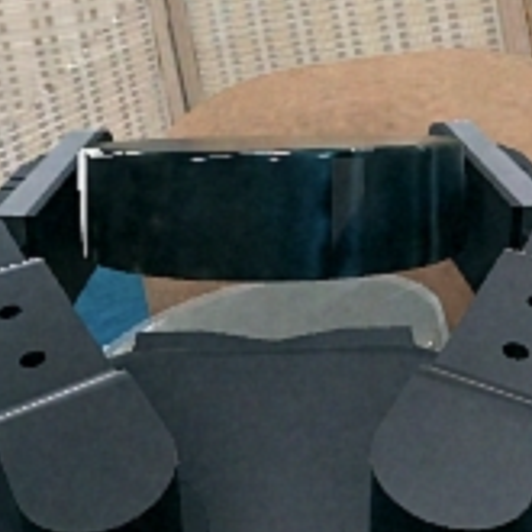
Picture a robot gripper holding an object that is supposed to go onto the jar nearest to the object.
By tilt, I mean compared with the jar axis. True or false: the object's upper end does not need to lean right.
true
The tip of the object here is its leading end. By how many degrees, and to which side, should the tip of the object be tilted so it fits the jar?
11.1° to the right
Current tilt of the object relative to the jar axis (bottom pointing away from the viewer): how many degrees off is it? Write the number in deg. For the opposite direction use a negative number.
-5.5
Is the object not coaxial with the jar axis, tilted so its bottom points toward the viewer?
yes
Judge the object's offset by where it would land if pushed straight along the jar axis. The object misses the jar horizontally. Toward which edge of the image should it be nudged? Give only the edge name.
left
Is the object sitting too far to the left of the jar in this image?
No
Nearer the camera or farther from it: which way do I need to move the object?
Nearer the camera.
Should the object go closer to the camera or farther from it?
Closer
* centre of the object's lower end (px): (272, 241)
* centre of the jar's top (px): (260, 334)
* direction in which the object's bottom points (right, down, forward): [0.02, 1.00, -0.03]
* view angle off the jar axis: 68.5°
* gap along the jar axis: 11.0 mm
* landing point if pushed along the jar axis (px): (285, 302)
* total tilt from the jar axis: 12.4°
